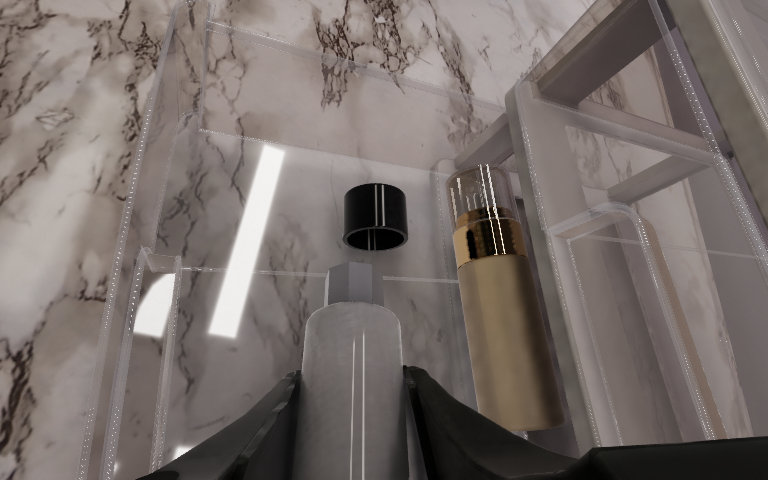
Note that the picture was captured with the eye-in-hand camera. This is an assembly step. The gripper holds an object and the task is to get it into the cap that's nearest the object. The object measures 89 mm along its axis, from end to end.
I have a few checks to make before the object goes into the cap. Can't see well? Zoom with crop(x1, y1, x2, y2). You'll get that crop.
crop(200, 120, 560, 480)
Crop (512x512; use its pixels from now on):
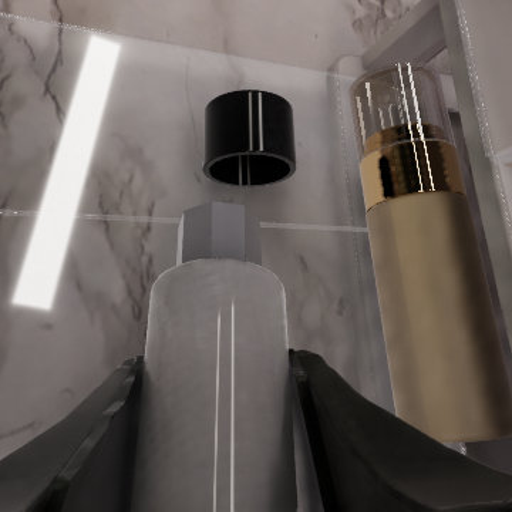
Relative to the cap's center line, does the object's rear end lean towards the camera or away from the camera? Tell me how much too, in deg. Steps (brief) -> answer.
If it were straight, the object would be seen about 73° from end-on
It's seen about 58° from end-on
Its rear end leans 73 - 58 = 15° towards the camera, so its leading end points away from the camera
Answer: 15 degrees towards
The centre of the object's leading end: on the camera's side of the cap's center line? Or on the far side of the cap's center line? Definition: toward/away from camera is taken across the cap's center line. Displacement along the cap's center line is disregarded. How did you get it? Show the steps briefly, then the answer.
Leading end at (219, 223), cap at (249, 170)
Gap along the axis ≈ 17.5 mm
Pushed straight in, it lands at (218, 165)
Its miss has a component of 5.7 px towards the camera
Scale that way ≈ 1.3 px/mm
Offset = 5.7 / 1.3 = 4.4 mm
Answer: Camera's side
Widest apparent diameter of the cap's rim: 81 px
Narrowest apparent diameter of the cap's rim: 31 px
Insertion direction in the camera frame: [-0.03, -0.93, 0.38]
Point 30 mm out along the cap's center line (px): (252, 270)
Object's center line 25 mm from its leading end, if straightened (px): (219, 314)
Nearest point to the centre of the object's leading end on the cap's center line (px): (251, 227)
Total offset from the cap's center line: 10.1 mm
